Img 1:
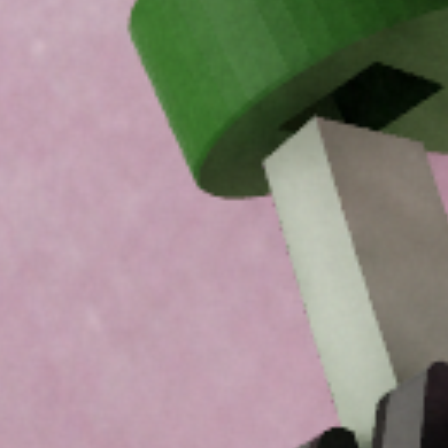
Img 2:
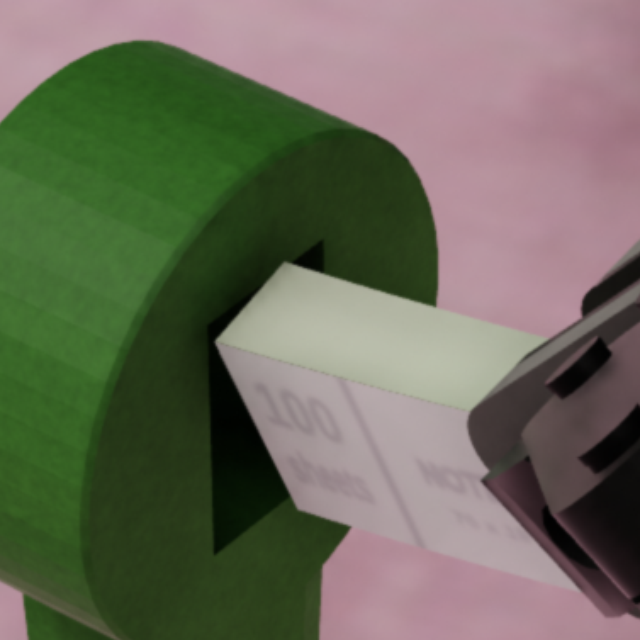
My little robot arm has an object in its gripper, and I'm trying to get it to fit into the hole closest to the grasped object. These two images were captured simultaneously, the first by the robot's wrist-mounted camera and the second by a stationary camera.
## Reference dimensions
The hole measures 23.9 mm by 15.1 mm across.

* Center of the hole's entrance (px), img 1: (365, 106)
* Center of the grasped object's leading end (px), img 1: (344, 152)
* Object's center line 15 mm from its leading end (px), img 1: (384, 261)
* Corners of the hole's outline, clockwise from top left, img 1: (275, 128), (375, 61), (447, 85), (356, 145)
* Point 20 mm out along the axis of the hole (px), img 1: (440, 248)
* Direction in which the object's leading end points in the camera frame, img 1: [-0.28, -0.72, 0.63]
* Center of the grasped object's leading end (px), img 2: (290, 386)
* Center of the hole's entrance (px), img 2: (268, 398)
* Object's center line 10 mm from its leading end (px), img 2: (382, 409)
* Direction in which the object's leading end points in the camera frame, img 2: [-0.70, -0.17, 0.69]
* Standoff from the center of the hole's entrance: 5 mm
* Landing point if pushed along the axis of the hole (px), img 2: (241, 363)
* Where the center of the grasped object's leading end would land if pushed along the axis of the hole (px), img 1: (325, 115)
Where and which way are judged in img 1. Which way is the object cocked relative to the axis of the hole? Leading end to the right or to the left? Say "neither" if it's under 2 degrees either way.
Right
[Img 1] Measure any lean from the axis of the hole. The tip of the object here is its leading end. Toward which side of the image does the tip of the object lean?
Right
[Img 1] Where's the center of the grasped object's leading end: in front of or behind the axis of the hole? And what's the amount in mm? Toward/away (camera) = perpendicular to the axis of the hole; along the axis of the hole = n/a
4 mm in front
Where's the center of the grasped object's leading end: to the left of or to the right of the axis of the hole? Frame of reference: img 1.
Left
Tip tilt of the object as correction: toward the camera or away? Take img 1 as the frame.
As correction, the tip should be tilted 12° toward the camera.
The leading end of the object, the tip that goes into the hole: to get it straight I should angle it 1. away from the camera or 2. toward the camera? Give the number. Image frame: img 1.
2
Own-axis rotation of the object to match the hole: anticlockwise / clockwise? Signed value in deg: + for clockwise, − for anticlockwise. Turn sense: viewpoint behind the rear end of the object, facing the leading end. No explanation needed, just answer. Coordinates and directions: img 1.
14
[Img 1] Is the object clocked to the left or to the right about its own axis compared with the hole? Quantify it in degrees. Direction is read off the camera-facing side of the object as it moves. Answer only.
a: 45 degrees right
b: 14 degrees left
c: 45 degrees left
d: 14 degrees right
b
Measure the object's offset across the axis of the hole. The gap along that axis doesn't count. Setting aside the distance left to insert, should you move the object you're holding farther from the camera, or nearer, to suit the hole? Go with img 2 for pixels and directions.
Farther
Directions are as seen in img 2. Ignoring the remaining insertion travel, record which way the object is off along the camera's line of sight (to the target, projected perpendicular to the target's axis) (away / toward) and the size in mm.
Toward, 6 mm
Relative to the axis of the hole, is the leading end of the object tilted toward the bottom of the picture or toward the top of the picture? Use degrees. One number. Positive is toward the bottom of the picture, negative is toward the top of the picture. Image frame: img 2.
8
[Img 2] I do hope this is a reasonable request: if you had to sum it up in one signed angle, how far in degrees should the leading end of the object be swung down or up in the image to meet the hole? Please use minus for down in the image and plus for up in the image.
+8°
